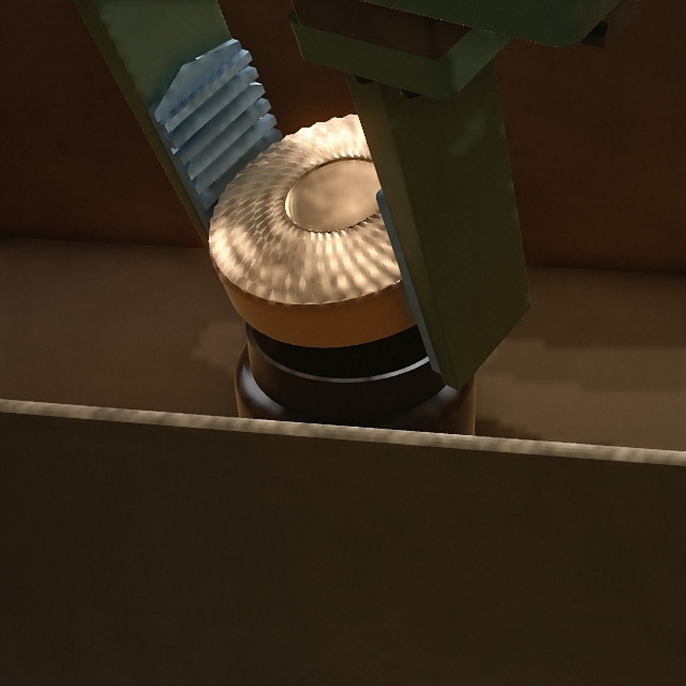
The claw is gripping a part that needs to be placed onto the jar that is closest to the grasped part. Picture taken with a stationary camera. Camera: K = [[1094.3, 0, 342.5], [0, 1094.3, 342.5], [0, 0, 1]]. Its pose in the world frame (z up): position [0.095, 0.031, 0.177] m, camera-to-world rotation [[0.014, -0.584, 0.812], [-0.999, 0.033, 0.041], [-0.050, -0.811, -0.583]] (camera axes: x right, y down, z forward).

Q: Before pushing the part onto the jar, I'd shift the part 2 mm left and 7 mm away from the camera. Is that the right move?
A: No. Tilt the part's back end 12° right and 12° away from the camera, pivoting on its leading end. Then make that move, and slide it straight on.

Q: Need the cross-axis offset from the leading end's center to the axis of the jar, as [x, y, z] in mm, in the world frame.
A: [7.1, 1.8, 0.0]

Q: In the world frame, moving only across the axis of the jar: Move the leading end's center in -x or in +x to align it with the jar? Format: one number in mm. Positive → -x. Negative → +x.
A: -7

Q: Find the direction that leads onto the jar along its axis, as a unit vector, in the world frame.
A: [0.00, 0.00, -1.00]
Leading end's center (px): x=355, y=244
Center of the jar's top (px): x=351, y=316
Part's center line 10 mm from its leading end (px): x=342, y=207
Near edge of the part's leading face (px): x=367, y=344
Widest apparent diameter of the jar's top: 214 px
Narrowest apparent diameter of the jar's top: 121 px
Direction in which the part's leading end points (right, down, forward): [0.26, 0.65, 0.72]
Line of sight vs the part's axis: 49°
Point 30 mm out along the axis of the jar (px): x=345, y=194
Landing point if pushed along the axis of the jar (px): x=360, y=335
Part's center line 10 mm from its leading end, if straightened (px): x=353, y=200
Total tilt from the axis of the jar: 17°
